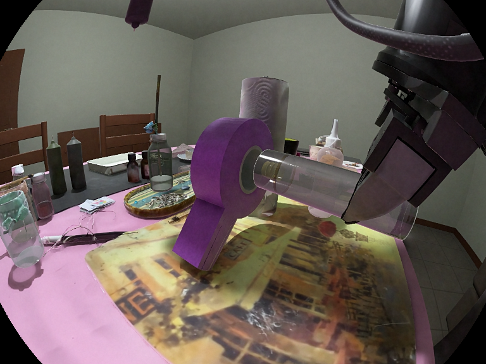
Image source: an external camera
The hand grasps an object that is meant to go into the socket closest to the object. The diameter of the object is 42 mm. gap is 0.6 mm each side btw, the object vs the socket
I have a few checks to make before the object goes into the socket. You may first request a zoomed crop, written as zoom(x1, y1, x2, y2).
zoom(220, 80, 410, 270)
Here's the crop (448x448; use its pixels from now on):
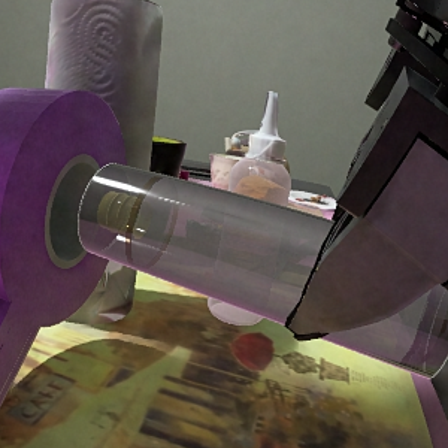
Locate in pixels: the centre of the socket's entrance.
(77, 212)
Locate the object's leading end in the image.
(106, 209)
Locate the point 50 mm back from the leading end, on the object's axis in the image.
(208, 240)
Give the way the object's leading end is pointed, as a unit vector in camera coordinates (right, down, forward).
[-0.75, -0.28, 0.59]
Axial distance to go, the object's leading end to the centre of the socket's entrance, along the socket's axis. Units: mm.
6.3 mm
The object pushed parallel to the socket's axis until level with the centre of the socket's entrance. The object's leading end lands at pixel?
(94, 206)
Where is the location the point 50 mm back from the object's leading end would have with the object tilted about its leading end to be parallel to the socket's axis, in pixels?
(213, 232)
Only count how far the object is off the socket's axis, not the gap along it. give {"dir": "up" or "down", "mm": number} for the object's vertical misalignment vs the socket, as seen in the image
{"dir": "up", "mm": 4.0}
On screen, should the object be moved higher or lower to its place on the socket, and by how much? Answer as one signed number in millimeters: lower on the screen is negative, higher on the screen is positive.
-4.0 mm
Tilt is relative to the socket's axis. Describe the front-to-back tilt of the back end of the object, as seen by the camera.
Leaning toward the camera
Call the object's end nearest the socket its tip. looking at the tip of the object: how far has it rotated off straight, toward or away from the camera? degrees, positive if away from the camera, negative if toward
+7°
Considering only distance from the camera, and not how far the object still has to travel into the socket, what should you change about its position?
Move it closer to the camera
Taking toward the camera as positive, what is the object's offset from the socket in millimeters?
-14.6 mm
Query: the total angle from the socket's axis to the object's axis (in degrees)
8°
